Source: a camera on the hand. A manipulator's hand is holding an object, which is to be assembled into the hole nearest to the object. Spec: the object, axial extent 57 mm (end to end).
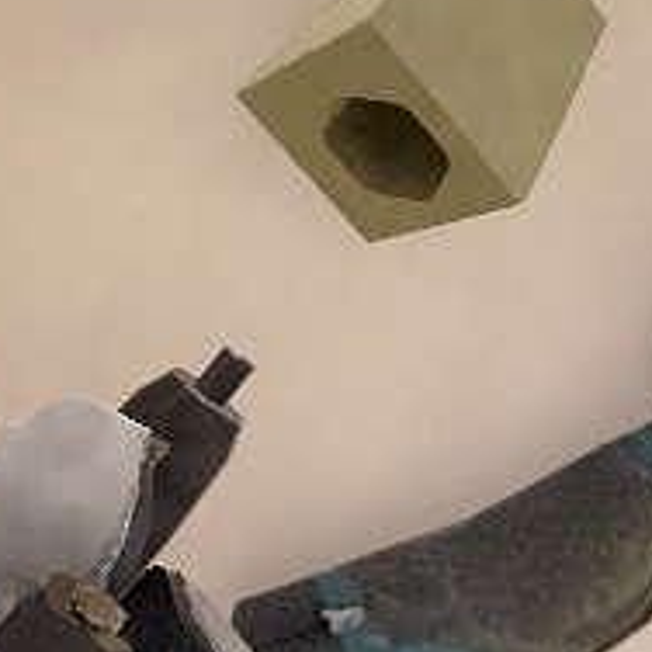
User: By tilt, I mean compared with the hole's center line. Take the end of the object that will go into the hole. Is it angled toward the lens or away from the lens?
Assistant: Toward the lens
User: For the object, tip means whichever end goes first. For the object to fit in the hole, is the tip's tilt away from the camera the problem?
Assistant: No
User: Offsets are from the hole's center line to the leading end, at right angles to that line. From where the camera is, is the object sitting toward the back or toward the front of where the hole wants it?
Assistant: back
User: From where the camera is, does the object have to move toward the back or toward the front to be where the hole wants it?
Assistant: front
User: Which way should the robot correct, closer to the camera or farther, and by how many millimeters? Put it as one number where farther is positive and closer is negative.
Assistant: -10.6 mm
